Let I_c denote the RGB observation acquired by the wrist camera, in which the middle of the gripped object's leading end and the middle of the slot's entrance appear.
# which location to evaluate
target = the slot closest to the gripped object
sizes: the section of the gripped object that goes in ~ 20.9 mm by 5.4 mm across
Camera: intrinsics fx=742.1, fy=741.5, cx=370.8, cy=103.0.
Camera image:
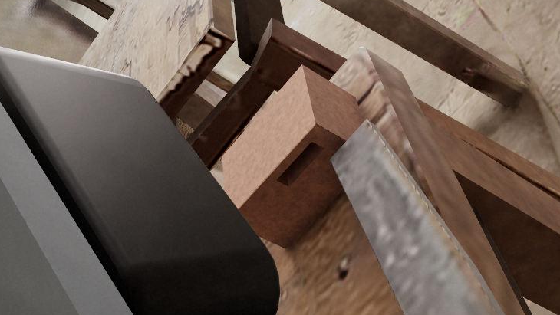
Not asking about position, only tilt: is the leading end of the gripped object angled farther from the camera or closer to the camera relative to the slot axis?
farther
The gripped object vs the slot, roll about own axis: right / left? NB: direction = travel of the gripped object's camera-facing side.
right
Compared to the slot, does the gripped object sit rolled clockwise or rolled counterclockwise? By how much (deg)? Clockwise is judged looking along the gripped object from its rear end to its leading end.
7.6° clockwise
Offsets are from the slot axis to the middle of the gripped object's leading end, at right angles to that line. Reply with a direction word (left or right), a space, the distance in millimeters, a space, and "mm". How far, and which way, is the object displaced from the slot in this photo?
right 20.7 mm
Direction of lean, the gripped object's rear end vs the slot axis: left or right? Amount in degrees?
7.0° right
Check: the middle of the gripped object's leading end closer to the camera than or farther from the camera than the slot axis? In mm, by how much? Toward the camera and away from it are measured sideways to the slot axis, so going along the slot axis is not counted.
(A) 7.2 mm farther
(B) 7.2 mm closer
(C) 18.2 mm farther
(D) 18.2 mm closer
B
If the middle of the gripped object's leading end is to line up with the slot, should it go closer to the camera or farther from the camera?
farther
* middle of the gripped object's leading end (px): [352, 140]
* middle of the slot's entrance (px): [300, 164]
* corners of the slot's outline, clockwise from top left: [311, 141], [324, 148], [288, 186], [275, 180]
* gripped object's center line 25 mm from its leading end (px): [373, 176]
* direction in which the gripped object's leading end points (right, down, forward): [-0.29, -0.43, 0.85]
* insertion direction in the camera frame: [-0.19, -0.56, 0.81]
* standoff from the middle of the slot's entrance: 2.6 mm
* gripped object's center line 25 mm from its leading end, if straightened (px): [365, 185]
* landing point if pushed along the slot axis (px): [351, 136]
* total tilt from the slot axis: 9.7°
